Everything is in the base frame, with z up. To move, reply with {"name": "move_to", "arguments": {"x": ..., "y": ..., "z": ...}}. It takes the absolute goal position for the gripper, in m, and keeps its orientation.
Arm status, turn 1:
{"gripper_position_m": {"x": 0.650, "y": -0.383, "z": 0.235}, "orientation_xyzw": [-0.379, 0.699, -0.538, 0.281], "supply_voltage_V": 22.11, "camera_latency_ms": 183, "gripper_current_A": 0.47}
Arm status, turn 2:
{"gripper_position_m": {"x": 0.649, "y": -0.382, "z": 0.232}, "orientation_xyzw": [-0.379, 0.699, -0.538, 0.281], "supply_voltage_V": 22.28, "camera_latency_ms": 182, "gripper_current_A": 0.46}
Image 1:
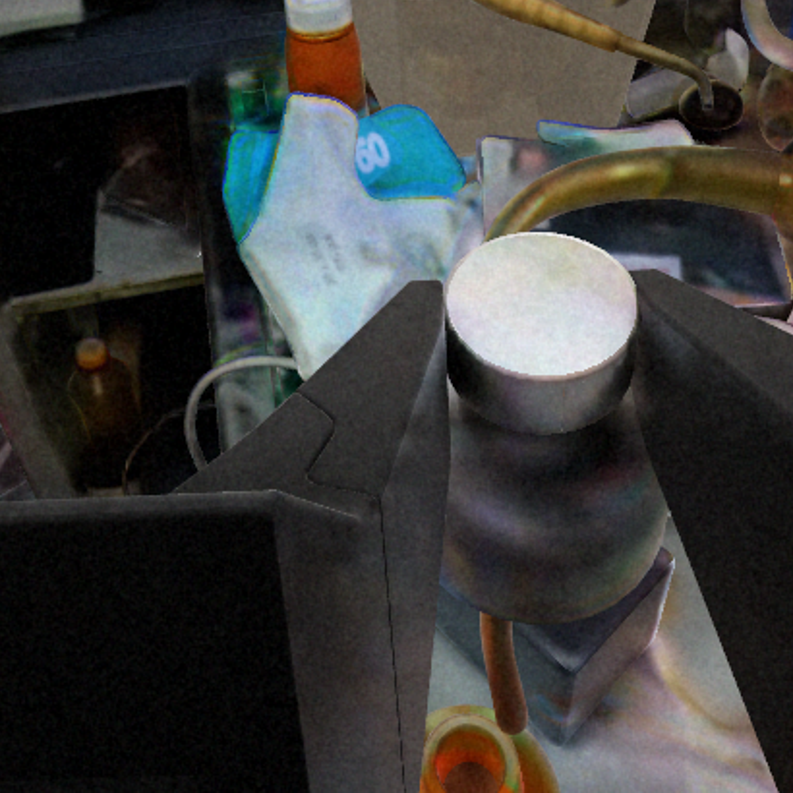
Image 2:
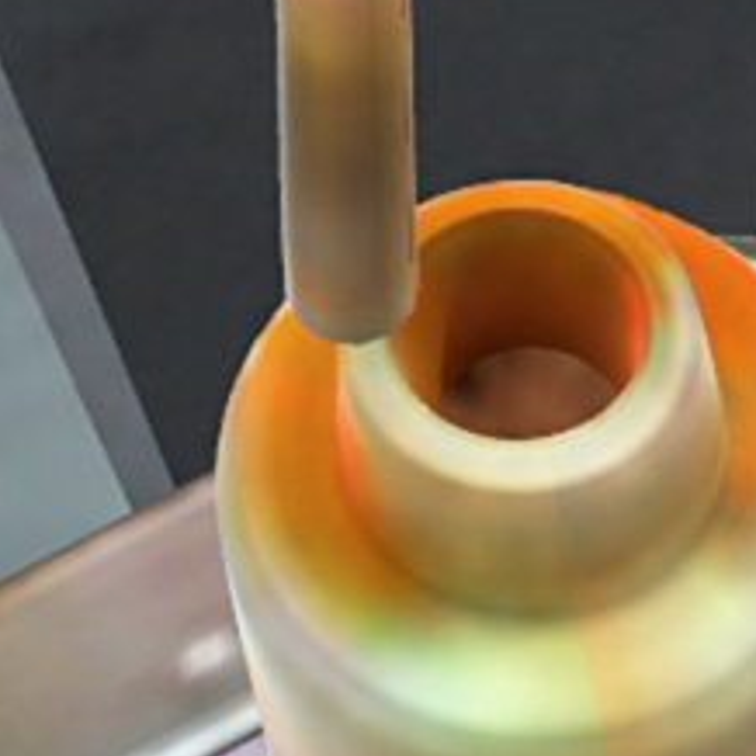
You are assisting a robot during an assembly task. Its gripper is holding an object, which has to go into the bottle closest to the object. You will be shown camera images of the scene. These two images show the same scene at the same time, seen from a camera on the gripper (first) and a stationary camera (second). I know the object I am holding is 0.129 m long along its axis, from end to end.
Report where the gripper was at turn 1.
{"x": 0.650, "y": -0.383, "z": 0.235}
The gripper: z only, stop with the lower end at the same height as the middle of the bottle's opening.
{"name": "move_to", "arguments": {"x": 0.649, "y": -0.382, "z": 0.219}}
